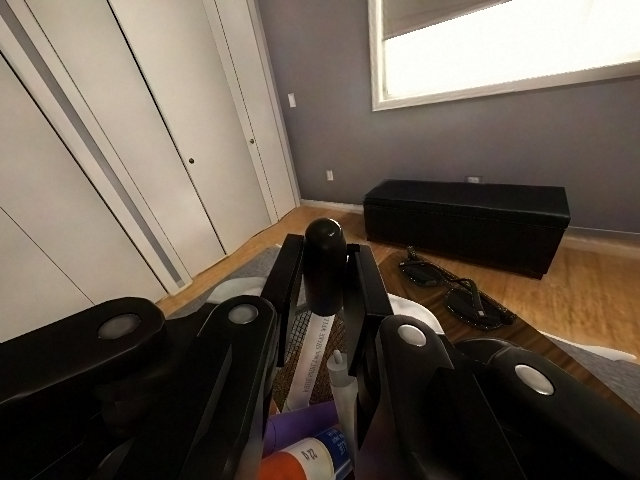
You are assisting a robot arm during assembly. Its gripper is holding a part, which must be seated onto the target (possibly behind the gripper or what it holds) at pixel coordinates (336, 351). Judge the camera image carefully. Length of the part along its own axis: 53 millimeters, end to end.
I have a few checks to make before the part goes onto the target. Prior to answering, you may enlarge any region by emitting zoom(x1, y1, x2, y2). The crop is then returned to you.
zoom(240, 220, 410, 390)
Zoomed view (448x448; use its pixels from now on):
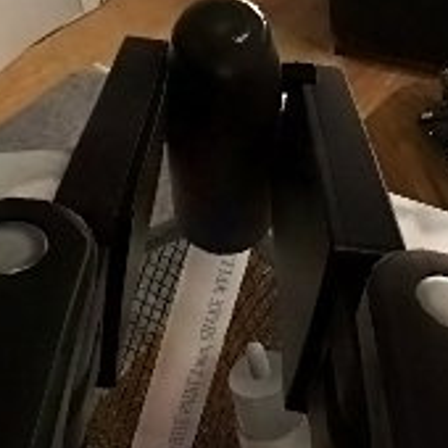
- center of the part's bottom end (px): [224, 205]
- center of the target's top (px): [253, 347]
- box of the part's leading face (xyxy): [173, 160, 274, 255]
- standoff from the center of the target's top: 39.4 mm
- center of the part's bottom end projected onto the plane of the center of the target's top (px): [261, 337]
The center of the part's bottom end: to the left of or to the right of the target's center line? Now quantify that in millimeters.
right, 2.1 mm
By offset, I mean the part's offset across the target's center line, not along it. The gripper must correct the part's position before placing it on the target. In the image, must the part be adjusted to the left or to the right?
To the left
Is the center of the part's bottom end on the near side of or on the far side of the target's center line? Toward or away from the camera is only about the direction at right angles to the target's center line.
far side
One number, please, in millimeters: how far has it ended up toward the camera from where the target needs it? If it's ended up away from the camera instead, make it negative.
-1.6 mm
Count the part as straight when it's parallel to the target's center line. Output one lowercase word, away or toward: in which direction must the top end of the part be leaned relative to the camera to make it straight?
away
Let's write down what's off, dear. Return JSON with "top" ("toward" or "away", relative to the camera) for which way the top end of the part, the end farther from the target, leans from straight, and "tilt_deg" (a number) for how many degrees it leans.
{"top": "toward", "tilt_deg": 24}
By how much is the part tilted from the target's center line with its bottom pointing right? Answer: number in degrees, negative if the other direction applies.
-6
